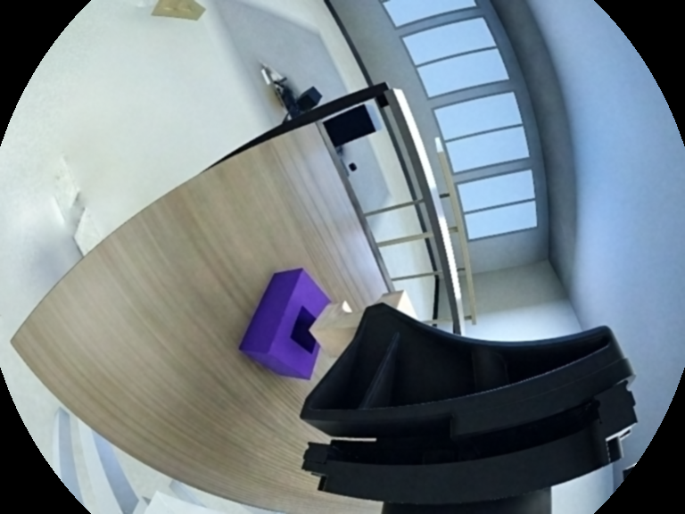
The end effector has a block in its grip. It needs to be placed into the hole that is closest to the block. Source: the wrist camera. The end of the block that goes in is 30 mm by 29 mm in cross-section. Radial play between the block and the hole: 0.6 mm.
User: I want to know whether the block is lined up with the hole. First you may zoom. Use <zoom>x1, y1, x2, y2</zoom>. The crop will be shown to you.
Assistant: <zoom>220, 250, 380, 410</zoom>
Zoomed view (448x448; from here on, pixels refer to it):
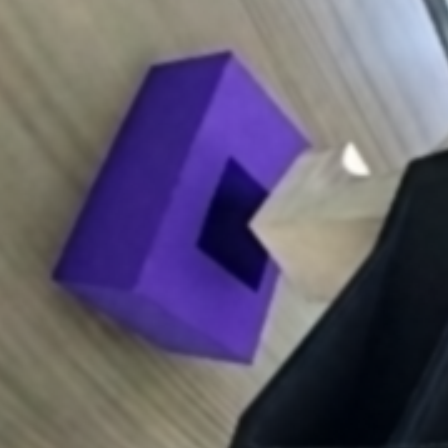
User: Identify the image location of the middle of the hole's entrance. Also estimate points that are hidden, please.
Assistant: (243, 225)
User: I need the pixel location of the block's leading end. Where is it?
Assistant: (303, 226)
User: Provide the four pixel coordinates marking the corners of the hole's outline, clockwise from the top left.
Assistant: (229, 153), (284, 207), (257, 293), (194, 245)
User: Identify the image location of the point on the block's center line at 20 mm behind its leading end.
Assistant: (365, 224)
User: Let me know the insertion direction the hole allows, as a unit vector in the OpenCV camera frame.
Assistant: [-0.86, 0.17, 0.48]
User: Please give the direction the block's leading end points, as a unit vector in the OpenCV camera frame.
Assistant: [-0.78, 0.21, 0.59]
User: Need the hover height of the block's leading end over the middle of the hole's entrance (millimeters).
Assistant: 27 mm
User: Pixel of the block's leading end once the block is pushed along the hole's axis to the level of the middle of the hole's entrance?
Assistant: (222, 226)
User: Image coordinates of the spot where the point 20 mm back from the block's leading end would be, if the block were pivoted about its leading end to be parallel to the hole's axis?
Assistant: (372, 225)
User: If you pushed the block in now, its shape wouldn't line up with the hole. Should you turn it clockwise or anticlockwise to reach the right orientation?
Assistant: Turn it anticlockwise.
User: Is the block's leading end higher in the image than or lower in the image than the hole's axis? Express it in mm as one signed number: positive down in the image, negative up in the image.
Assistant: 0
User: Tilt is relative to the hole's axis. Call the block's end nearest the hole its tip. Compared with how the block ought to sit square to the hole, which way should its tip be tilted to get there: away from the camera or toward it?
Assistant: Toward it
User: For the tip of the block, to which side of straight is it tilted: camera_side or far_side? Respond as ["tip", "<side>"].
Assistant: ["tip", "far_side"]
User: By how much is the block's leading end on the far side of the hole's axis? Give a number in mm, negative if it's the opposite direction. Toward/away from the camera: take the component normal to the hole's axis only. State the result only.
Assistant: -9
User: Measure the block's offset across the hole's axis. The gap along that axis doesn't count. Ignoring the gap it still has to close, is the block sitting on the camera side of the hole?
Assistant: Yes
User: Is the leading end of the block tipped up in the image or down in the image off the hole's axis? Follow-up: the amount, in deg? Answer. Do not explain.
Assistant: Down, 1°
